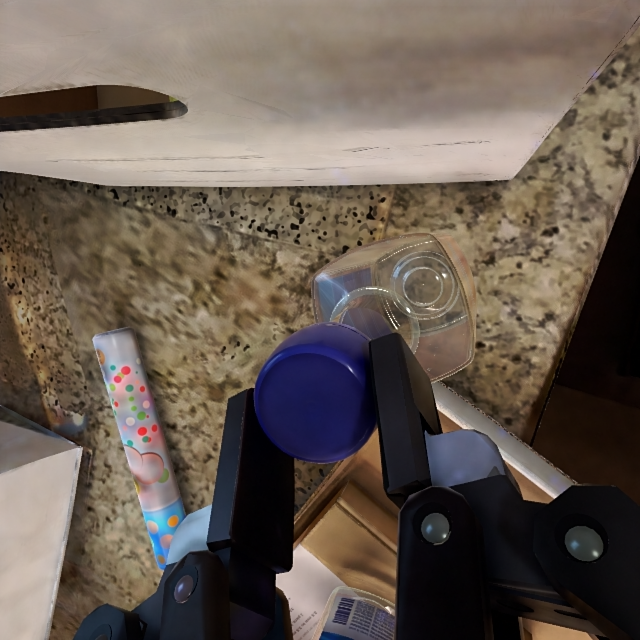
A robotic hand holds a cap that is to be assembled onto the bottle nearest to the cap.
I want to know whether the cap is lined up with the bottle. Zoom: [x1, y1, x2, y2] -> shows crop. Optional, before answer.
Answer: [250, 280, 430, 460]
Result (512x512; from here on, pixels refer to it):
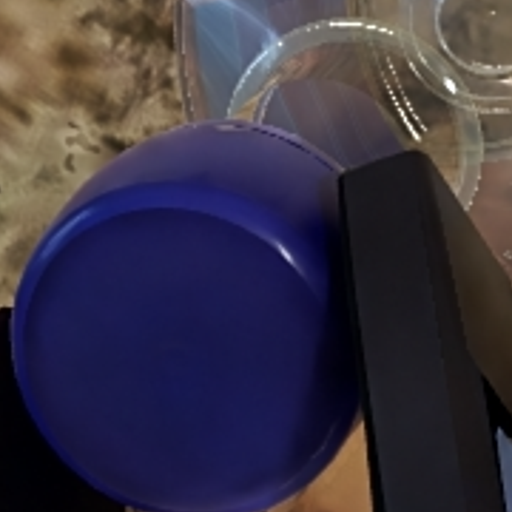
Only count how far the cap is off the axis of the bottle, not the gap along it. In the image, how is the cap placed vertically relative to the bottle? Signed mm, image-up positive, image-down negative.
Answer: -3.6 mm
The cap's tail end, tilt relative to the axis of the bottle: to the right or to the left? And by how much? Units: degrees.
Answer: 5° right
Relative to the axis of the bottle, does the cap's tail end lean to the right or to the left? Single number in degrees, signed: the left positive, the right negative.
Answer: -5
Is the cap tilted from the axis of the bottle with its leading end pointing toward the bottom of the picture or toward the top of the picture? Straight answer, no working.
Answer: Up
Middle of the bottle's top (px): (312, 180)
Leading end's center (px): (234, 271)
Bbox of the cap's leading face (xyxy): [84, 116, 394, 417]
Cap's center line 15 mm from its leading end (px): (196, 331)
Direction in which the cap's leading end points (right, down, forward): [0.24, -0.22, 0.95]
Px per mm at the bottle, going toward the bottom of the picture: 8.9
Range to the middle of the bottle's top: 14.3 cm
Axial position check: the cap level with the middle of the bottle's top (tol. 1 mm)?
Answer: No
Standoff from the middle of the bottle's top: 23.2 mm
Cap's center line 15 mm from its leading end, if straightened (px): (180, 322)
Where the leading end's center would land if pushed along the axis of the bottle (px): (297, 211)
